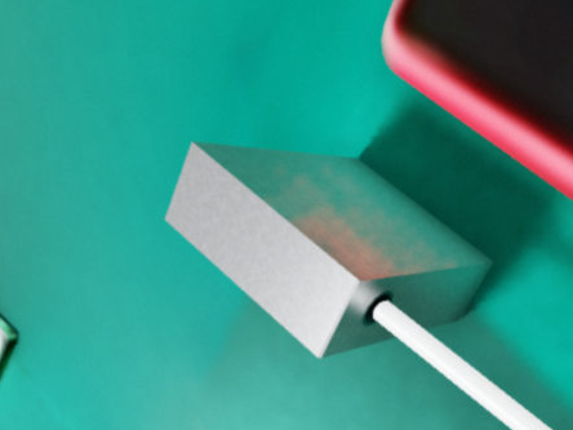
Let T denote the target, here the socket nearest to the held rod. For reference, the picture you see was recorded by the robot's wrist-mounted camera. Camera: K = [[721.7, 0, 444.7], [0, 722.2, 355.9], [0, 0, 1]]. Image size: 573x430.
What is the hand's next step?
Shift the held rod 2.5 mm away from the viewer. Then guide it straight in.
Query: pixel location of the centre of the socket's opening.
[377, 308]
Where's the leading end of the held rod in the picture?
[379, 308]
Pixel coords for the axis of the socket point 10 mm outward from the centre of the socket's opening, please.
[412, 337]
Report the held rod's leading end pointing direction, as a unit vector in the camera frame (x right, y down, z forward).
[-0.75, -0.59, 0.29]
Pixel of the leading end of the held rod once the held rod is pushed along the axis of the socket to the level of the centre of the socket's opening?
[374, 304]
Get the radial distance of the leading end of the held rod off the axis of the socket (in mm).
2.5 mm
